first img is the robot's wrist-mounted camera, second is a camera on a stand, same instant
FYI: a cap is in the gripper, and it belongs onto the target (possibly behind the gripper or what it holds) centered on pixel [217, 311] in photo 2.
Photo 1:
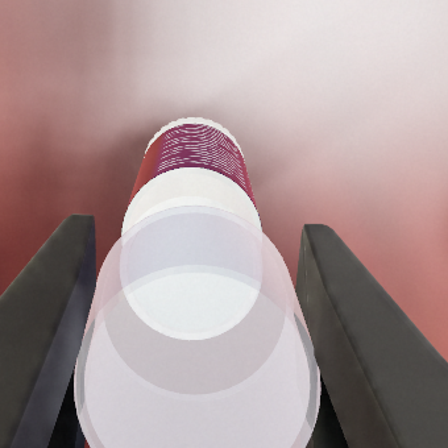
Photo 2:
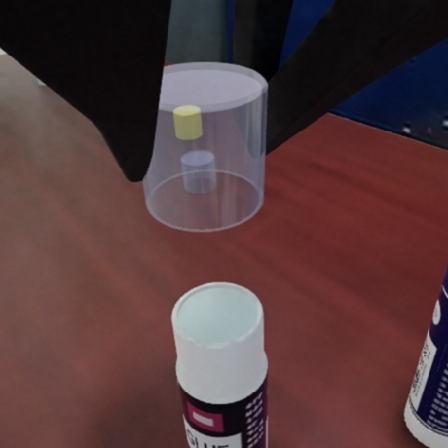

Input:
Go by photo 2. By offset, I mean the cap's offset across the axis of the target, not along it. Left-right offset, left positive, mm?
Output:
0.6 mm

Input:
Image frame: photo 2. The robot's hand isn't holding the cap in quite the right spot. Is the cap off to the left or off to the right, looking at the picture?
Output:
It's off to the left.

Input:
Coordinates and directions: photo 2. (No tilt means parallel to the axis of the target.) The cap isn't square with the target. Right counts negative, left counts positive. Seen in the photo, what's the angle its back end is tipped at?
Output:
-1.5°

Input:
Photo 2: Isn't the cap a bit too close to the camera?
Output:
No

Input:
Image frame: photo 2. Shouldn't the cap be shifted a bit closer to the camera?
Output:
Yes

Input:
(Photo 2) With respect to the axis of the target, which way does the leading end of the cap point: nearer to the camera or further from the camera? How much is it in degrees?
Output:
Further, 1.7 deg

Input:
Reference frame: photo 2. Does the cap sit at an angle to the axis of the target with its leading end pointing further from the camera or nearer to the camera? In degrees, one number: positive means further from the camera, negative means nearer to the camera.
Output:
1.7
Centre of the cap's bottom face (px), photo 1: [194, 303]
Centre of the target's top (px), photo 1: [190, 268]
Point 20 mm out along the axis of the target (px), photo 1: [189, 310]
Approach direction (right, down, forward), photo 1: [0.04, 0.02, 1.00]
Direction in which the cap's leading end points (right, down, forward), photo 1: [0.02, -0.02, 1.00]
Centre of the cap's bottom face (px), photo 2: [205, 197]
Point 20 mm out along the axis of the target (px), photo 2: [211, 246]
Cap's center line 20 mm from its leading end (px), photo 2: [199, 107]
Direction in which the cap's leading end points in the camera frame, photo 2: [0.02, 0.80, 0.59]
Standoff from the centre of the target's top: 30.0 mm
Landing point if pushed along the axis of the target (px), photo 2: [214, 300]
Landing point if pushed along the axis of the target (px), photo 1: [195, 243]
